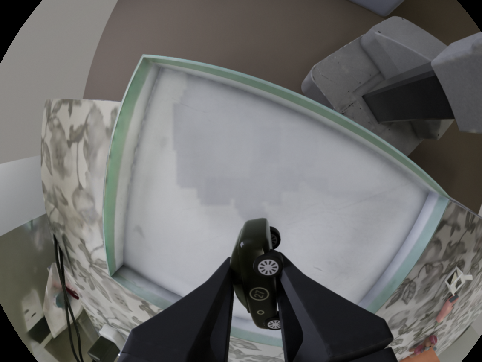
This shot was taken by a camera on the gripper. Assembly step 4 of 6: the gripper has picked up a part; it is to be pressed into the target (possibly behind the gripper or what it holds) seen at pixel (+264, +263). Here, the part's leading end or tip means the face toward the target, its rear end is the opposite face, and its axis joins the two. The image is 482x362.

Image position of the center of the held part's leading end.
(267, 265)
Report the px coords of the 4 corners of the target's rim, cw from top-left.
(138, 54), (449, 195), (331, 350), (107, 276)
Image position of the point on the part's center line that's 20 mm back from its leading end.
(267, 286)
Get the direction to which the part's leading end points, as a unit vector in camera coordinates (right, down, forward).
[0.09, -0.21, 0.97]
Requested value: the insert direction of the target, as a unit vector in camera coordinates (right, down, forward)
[0.08, -0.23, 0.97]
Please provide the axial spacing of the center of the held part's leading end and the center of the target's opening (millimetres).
20.0
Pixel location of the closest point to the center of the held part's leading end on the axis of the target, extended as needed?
(263, 280)
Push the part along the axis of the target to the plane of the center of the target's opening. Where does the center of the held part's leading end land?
(267, 248)
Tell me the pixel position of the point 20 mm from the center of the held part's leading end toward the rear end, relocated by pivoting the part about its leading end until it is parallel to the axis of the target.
(267, 287)
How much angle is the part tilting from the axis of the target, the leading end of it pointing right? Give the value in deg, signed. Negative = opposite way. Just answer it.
1
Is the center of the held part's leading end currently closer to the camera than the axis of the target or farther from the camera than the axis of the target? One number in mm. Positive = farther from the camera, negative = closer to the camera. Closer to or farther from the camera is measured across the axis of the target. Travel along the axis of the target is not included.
-13.5
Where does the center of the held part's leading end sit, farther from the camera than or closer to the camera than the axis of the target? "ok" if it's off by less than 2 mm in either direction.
closer
